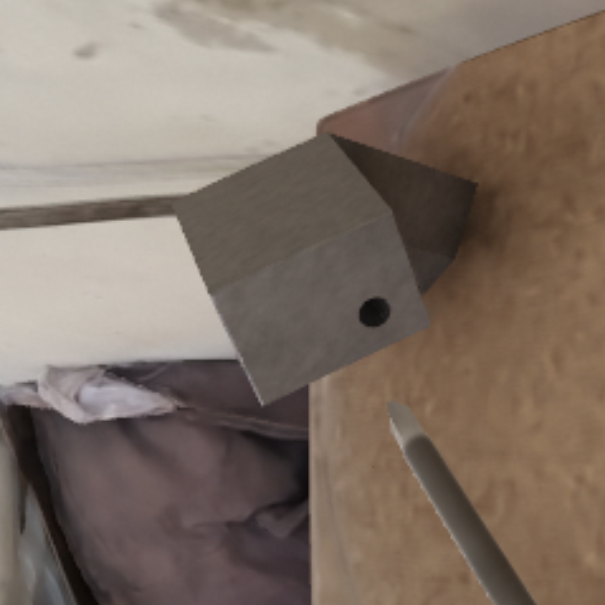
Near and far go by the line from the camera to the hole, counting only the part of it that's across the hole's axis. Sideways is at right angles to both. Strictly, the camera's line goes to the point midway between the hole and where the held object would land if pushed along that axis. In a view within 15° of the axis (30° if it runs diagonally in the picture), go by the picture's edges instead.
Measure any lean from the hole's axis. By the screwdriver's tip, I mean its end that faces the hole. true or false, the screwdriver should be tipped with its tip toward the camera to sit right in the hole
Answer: false

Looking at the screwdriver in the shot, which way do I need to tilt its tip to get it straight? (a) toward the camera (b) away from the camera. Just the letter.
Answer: b

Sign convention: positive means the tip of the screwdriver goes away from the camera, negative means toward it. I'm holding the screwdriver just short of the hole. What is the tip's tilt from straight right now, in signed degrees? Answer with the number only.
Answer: -3

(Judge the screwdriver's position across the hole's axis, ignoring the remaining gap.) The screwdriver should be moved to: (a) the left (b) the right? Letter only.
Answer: b
